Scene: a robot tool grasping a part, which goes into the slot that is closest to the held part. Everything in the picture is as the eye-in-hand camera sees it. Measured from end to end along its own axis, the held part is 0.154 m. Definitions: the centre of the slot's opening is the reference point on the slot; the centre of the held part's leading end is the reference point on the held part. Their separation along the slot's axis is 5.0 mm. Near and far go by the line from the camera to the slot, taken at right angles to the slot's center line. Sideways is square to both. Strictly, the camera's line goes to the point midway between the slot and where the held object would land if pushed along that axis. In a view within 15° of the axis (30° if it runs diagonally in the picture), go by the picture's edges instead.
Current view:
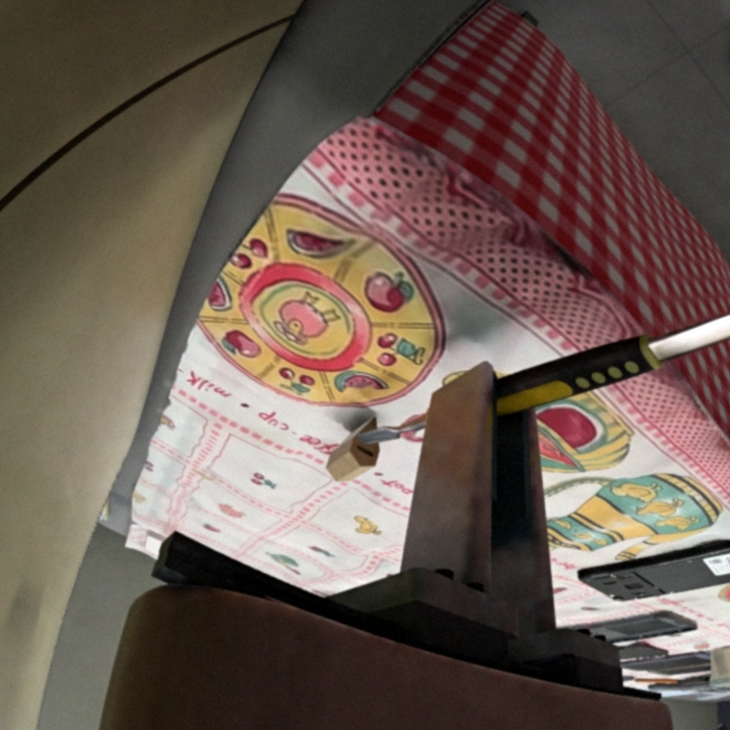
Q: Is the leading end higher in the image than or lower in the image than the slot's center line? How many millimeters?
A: higher, 4.7 mm
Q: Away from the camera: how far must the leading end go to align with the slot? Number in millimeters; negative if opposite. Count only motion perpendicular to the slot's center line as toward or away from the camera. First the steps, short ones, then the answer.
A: Leading end at (359, 440), slot at (365, 451)
Gap along the axis ≈ 5.0 mm
Pushed straight in, it lands at (353, 445)
Its miss has a component of 6.2 px closer to the camera
Scale that way ≈ 1.91 px/mm
Offset = 6.2 / 1.91 = 3.2 mm
=> +3.2
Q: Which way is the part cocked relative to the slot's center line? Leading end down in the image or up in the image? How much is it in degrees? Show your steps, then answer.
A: Leading end at (359, 440)
50 mm back along its center line: (441, 414)
If it were straight, that would be at (434, 391)
The difference has a component of 23.0 px down in the image
At about 2.98 px/mm, that's 23.0 / 2.98 = 7.7 mm
Its tail end leans asin(7.7 / 50) = 9° that way, so its leading end points up in the image
=> up, 9°
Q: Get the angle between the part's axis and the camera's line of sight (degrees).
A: 35°
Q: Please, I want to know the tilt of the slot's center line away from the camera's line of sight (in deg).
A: 37°
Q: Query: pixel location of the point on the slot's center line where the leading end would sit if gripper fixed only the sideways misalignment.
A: (371, 447)
